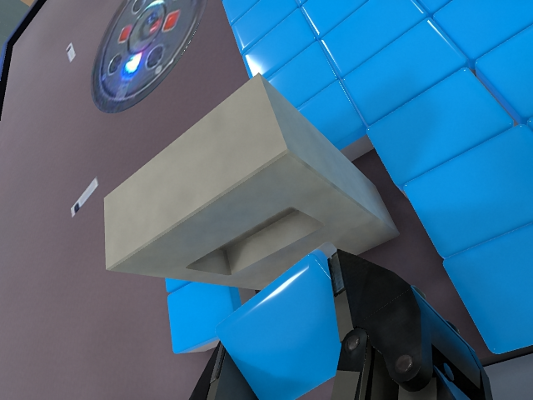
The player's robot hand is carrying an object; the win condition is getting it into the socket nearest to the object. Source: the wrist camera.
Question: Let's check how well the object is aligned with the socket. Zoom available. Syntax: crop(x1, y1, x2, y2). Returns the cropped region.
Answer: crop(100, 80, 420, 400)
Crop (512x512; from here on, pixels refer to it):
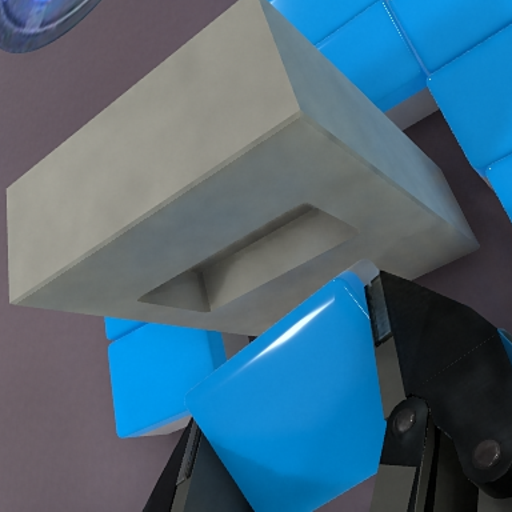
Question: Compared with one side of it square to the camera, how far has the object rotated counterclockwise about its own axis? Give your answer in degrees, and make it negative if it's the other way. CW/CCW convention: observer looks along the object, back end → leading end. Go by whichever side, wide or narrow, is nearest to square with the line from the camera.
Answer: 27
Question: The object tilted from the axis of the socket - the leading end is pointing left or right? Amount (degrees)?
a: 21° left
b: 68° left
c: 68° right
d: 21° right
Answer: a
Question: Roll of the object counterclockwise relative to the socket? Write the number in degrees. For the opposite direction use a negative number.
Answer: 0
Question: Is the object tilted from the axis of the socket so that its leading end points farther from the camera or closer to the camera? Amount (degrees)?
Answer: Closer, 15°
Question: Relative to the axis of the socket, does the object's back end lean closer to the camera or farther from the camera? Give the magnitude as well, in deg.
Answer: Farther, 15°
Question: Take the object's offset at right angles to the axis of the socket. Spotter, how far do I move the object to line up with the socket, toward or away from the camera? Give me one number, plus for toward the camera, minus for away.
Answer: +4 mm
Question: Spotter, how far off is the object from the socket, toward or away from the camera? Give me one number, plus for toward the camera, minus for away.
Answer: -4 mm
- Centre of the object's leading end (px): (275, 324)
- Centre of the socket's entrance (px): (248, 266)
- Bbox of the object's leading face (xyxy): [178, 254, 367, 398]
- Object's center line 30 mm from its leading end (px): (352, 431)
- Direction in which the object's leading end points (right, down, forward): [-0.60, -0.78, 0.21]
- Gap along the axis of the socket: 15 mm
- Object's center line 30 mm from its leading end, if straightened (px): (311, 456)
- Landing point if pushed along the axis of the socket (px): (259, 268)
